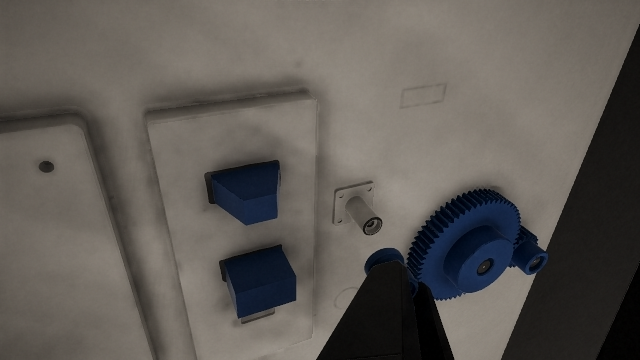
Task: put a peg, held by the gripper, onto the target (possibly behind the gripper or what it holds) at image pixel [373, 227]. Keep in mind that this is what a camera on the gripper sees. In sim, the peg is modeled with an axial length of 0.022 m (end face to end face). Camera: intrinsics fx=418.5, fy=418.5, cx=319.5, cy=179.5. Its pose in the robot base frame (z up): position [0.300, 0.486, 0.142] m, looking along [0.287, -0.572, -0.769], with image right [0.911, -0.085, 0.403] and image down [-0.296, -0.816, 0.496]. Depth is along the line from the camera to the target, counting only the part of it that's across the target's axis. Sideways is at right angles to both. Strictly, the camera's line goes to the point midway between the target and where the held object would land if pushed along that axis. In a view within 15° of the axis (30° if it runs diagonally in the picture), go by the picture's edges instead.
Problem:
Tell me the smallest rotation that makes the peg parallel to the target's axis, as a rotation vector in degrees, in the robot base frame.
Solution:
[1, 8, 0]

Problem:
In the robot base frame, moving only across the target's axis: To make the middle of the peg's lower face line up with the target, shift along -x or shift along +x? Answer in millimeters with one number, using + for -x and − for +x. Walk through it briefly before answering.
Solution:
Move right ≈ 5.6 mm, along [0.89, 0.46, 0.00]
Move to the far side ≈ -1.8 mm, along [0.46, -0.89, 0.00]
x: 5.6 × 0.89 + -1.8 × 0.46 = 4.2 mm
Final answer: -4.2

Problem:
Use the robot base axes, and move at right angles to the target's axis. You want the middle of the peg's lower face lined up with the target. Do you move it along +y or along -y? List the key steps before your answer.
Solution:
Move right ≈ 5.6 mm, along [0.89, 0.46, 0.00]
Move to the far side ≈ -1.8 mm, along [0.46, -0.89, 0.00]
y: 5.6 × 0.46 + -1.8 × -0.89 = 4.2 mm
Final answer: +y

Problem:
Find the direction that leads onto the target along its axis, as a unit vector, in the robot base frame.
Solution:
[0.00, 0.00, -1.00]
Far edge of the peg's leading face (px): (391, 272)
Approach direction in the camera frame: [-0.40, -0.50, 0.77]
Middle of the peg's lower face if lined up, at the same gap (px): (392, 249)
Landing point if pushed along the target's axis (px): (363, 238)
